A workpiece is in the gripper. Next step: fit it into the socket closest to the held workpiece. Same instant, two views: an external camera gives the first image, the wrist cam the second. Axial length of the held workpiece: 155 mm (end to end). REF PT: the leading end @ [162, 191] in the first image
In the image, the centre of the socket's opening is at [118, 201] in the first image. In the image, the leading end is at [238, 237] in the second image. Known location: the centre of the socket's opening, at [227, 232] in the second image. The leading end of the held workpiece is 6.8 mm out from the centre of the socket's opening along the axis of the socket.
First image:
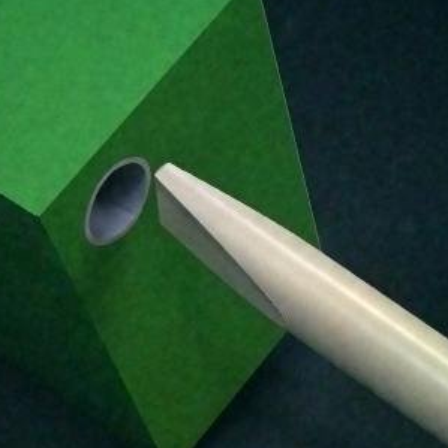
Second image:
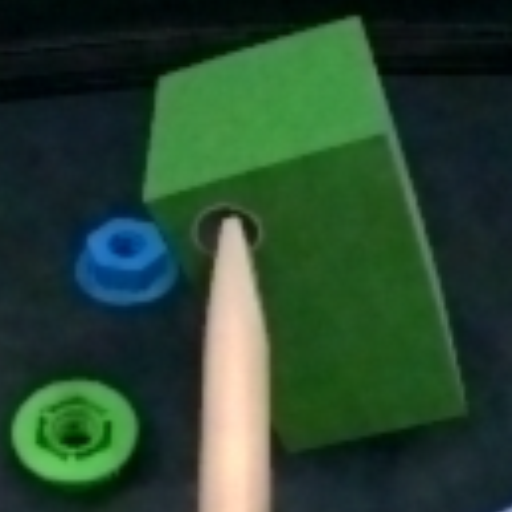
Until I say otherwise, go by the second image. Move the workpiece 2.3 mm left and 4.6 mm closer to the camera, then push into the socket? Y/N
No. That move goes the wrong way. Swing the workpiece's back end 5° closer to the camera, pivoting on its leading end. Move the workpiece 2.3 mm left and 4.6 mm farther from the camera. Then push it straight in.
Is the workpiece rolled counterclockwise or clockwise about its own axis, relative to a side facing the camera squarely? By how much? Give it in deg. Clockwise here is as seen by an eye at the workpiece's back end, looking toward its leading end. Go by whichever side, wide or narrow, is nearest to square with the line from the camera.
14° counterclockwise
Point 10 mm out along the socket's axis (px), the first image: [167, 231]
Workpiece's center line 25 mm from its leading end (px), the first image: [289, 281]
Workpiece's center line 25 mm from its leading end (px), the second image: [236, 332]
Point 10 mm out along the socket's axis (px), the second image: [227, 263]
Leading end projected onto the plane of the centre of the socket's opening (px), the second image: [238, 216]
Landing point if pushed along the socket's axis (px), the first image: [128, 172]
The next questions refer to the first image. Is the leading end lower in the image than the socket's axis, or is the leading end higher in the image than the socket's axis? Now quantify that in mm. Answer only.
4.8 mm higher
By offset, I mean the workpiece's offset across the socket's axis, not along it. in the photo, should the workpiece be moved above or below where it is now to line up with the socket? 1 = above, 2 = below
2
